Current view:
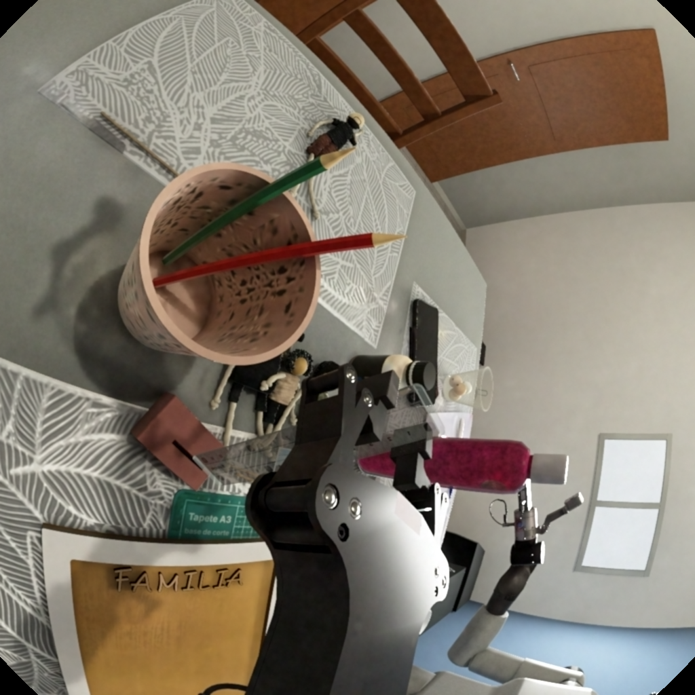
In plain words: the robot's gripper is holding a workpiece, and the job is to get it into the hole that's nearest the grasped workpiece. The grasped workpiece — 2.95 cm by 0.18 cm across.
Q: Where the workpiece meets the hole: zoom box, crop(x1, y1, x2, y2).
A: crop(150, 370, 370, 590)
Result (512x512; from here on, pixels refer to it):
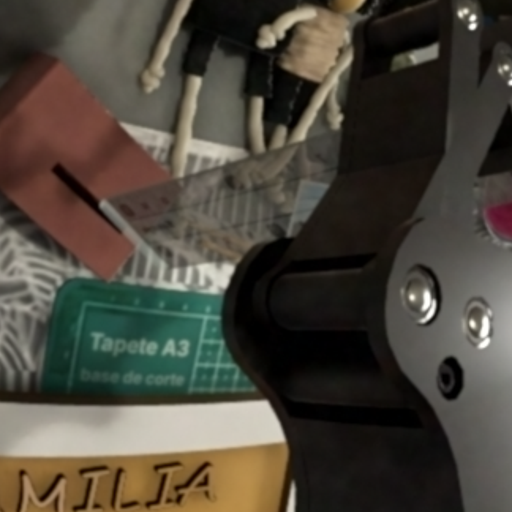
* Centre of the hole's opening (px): (89, 199)
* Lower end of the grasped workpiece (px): (129, 236)
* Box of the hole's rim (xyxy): [50, 161, 127, 234]
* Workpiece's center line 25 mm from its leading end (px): (175, 226)
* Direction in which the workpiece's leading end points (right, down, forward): [-0.82, 0.37, 0.43]
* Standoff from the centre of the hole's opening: 3 mm
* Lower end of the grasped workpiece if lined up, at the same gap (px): (93, 201)
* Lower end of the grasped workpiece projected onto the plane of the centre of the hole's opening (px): (126, 233)
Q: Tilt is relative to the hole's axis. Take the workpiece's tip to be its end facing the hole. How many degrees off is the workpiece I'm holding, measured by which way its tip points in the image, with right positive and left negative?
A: -12.3°
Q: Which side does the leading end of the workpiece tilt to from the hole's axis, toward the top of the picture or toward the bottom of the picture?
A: Down
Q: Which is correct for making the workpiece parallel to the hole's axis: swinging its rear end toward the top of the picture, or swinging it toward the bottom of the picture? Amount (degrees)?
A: 20.9° down
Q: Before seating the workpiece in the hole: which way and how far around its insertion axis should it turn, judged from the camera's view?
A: counterclockwise 8.1°
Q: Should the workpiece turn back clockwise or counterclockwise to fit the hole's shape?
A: counterclockwise
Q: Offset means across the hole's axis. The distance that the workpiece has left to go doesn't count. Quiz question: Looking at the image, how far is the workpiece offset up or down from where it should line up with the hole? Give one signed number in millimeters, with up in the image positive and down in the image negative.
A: -13 mm
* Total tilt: 24.5°
